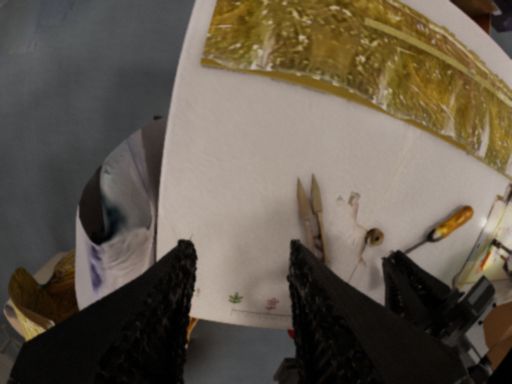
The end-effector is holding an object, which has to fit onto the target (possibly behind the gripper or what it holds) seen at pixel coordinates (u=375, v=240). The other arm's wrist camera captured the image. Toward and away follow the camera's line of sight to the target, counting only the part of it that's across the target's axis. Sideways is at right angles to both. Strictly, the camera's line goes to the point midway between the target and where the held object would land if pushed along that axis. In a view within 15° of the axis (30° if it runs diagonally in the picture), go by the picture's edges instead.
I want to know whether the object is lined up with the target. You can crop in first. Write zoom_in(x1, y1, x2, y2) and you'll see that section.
zoom_in(340, 210, 440, 310)
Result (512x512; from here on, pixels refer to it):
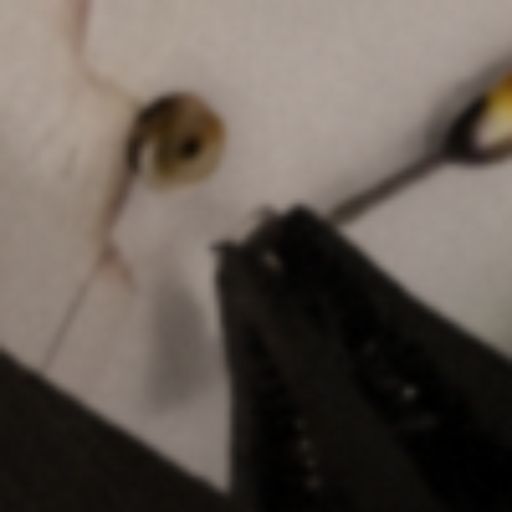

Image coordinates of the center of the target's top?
(184, 153)

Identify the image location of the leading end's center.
(247, 234)

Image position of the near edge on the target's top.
(160, 126)

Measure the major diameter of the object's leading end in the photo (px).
76 px

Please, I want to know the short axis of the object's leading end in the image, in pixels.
27 px

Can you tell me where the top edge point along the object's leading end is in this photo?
(273, 206)

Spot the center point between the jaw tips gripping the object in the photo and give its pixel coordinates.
(258, 232)

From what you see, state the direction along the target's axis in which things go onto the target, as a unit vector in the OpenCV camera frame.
[-0.04, -0.34, 0.94]

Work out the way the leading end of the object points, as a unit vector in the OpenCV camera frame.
[-0.33, -0.47, 0.82]

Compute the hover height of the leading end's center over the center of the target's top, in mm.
25 mm

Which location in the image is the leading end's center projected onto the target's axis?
(233, 210)

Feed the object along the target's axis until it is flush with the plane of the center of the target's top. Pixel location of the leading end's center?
(198, 177)

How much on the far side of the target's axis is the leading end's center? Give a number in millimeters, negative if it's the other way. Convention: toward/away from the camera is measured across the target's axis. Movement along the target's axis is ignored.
9

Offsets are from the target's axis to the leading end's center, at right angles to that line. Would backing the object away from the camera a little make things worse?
Yes
